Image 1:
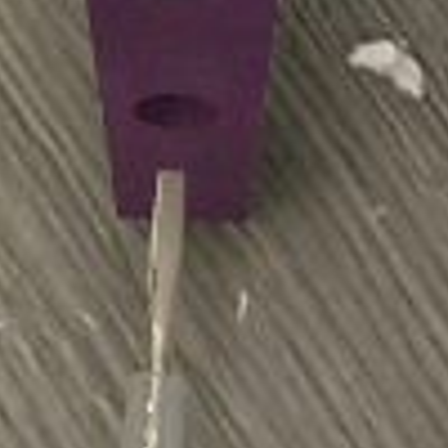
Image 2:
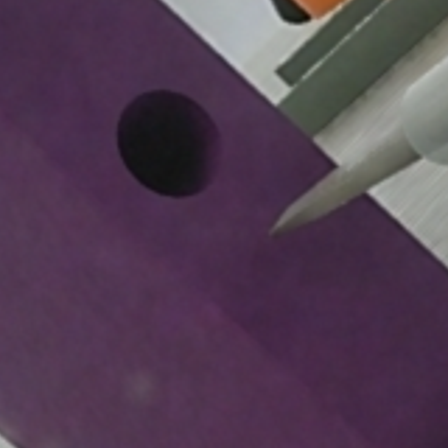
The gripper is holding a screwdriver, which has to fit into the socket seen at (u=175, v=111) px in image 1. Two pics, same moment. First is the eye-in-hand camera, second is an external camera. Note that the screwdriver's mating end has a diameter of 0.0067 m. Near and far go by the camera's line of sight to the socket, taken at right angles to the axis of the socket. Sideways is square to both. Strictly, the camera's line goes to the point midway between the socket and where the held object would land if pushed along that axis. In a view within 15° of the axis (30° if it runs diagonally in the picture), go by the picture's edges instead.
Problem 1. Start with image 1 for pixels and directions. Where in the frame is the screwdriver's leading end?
(172, 172)
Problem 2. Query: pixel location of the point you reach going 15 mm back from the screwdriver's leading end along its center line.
(163, 305)
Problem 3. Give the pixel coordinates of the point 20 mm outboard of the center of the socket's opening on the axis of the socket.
(167, 300)
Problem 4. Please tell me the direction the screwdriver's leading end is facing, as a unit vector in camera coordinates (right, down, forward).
[0.07, -1.00, 0.07]
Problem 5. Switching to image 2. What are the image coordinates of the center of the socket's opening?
(170, 143)
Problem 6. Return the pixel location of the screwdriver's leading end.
(280, 223)
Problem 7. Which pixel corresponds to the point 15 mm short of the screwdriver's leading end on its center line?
(378, 161)
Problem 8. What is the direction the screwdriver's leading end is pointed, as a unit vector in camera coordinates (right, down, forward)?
[-0.53, 0.26, 0.80]
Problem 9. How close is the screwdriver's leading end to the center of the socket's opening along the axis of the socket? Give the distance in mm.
2.7 mm
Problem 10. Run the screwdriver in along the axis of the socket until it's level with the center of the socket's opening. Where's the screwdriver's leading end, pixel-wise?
(264, 234)
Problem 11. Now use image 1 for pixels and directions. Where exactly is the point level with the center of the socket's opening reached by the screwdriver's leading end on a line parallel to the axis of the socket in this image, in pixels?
(173, 149)
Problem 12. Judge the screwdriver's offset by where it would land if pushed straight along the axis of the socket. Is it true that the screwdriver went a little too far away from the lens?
Yes
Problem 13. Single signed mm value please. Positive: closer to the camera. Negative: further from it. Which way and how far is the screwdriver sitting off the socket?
-9.8
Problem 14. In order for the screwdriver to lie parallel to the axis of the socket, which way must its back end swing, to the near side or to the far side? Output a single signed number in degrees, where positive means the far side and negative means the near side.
-1
